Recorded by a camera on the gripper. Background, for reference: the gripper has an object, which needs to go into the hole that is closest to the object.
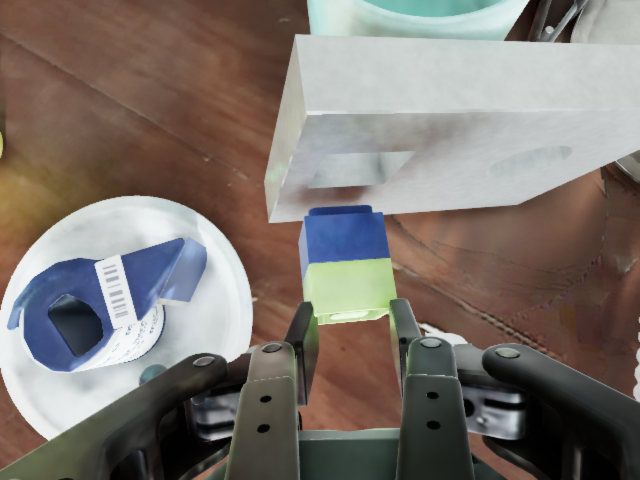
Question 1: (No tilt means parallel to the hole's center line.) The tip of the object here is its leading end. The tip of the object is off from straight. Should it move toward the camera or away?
toward

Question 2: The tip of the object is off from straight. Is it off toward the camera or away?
away

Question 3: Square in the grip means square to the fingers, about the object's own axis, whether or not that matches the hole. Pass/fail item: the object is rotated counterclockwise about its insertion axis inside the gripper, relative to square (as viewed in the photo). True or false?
False

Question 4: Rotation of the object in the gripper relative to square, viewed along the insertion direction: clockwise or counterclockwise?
Clockwise

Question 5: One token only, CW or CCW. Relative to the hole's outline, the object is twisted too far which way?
CCW

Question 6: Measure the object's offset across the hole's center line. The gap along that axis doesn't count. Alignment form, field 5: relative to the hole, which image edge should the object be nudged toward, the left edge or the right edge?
Right edge

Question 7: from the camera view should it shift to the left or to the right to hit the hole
to the right

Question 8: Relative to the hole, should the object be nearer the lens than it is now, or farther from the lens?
Nearer
